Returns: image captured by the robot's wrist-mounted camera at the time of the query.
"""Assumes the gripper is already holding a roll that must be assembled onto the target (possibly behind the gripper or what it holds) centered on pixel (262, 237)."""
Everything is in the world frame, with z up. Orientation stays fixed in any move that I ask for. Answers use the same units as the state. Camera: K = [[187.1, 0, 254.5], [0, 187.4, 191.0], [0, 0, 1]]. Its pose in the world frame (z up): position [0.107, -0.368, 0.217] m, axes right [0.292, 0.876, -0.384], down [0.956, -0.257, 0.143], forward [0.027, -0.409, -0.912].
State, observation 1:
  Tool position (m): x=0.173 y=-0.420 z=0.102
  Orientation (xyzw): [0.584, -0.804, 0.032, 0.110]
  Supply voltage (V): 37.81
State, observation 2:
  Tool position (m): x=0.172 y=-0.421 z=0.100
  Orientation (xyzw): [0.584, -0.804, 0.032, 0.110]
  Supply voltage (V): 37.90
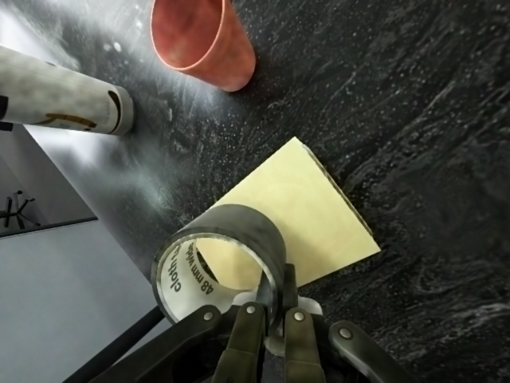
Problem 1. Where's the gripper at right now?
x=0.172 y=-0.421 z=0.100
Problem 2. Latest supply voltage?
37.90 V
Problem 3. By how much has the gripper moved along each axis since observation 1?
x=-0.001 y=-0.001 z=-0.002
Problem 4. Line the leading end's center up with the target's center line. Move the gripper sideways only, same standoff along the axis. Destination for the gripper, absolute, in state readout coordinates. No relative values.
x=0.170 y=-0.403 z=0.100
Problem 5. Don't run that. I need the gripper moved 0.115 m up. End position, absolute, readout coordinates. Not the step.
x=0.172 y=-0.421 z=0.215
